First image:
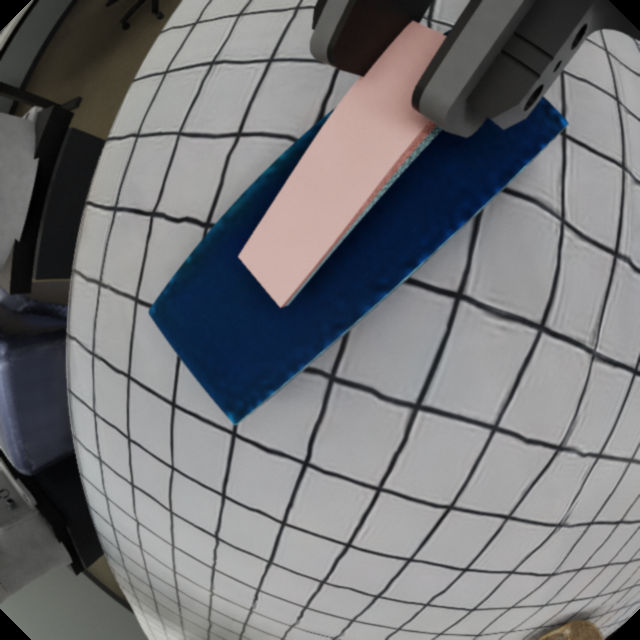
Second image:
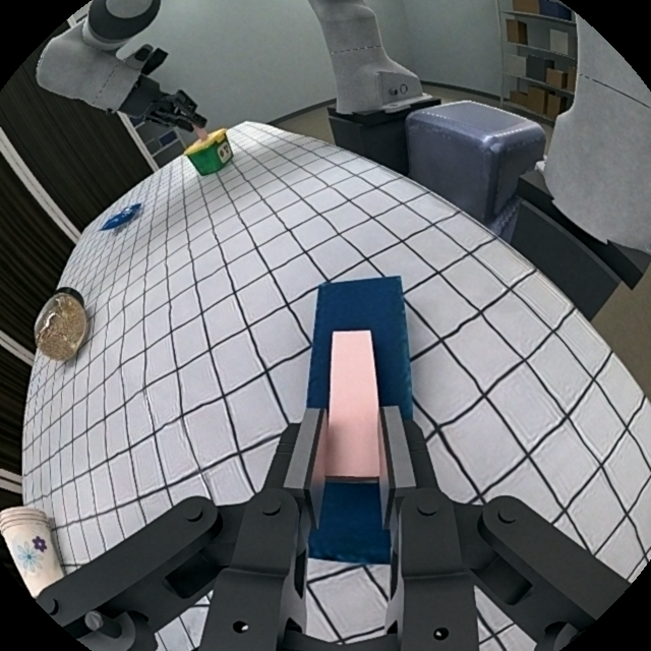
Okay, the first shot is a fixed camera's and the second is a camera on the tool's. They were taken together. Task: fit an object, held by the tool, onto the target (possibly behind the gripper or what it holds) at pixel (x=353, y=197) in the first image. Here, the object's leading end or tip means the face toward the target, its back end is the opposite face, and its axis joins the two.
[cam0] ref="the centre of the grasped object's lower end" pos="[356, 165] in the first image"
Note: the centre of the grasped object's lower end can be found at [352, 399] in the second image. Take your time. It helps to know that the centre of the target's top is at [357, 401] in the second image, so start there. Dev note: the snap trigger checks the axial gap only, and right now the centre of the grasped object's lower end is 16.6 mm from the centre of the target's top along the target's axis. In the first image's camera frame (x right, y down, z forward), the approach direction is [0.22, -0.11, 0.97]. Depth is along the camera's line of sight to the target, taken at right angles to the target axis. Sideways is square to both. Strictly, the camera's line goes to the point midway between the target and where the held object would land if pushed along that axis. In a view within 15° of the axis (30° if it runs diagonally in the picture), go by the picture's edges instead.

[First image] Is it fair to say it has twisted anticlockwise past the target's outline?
Yes
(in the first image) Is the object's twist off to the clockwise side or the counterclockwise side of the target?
counterclockwise
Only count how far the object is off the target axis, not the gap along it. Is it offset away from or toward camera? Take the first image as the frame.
Away
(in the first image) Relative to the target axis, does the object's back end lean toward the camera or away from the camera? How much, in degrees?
toward, 1 degree
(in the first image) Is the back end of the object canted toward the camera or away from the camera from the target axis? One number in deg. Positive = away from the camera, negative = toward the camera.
-1
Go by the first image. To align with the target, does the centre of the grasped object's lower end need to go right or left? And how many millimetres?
left, 3.2 mm
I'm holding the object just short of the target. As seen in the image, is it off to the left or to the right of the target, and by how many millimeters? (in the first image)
To the right, 3.2 mm
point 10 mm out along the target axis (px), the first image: [349, 185]
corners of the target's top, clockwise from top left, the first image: [145, 312], [455, 25], [572, 123], [233, 428]
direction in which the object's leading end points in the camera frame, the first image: [0.45, -0.19, 0.87]
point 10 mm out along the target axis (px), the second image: [354, 395]
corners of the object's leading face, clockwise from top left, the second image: [333, 337], [371, 336], [378, 483], [324, 483]
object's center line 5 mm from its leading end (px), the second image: [352, 393]
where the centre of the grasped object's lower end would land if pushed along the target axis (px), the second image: [358, 409]
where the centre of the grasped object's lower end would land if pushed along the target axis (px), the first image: [362, 187]
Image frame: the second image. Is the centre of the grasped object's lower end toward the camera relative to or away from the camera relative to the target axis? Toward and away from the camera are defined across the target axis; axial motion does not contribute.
toward
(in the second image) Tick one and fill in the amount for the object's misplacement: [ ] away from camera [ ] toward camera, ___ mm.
Toward camera, 3.5 mm
